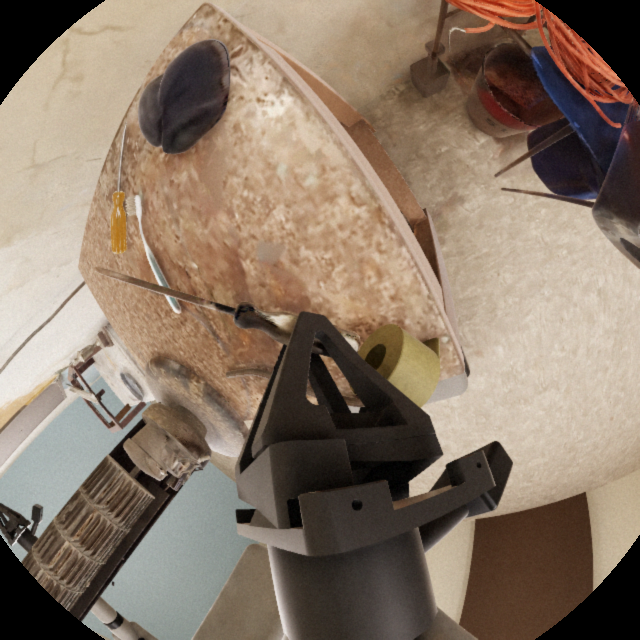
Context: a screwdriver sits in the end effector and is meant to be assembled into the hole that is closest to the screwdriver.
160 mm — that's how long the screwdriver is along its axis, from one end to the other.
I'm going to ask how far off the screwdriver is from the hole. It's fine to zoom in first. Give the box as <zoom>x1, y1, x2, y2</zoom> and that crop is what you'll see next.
<zoom>190, 200, 410, 420</zoom>
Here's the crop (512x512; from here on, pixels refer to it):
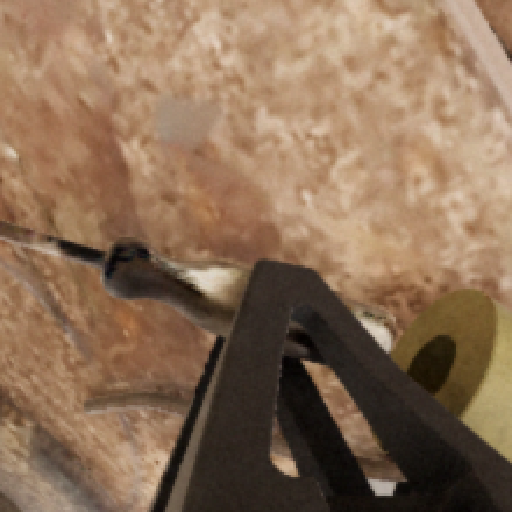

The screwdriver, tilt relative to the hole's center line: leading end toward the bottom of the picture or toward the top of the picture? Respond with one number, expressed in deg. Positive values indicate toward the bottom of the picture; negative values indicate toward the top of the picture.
-14

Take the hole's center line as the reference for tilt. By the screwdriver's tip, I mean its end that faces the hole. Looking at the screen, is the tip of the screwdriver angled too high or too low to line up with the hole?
Too high

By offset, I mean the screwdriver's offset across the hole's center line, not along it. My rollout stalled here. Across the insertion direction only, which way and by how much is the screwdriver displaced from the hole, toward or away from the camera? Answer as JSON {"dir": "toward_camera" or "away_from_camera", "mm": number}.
{"dir": "away_from_camera", "mm": 4}

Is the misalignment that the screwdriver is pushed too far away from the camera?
Yes

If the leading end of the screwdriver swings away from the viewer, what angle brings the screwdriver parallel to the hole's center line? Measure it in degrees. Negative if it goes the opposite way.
1

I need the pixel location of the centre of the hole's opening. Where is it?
[428, 369]

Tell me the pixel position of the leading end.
[386, 344]

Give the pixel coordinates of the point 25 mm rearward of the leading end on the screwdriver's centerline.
[291, 317]

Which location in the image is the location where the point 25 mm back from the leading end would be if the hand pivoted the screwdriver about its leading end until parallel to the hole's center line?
[302, 293]

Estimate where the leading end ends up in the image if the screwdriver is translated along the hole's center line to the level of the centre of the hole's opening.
[420, 364]
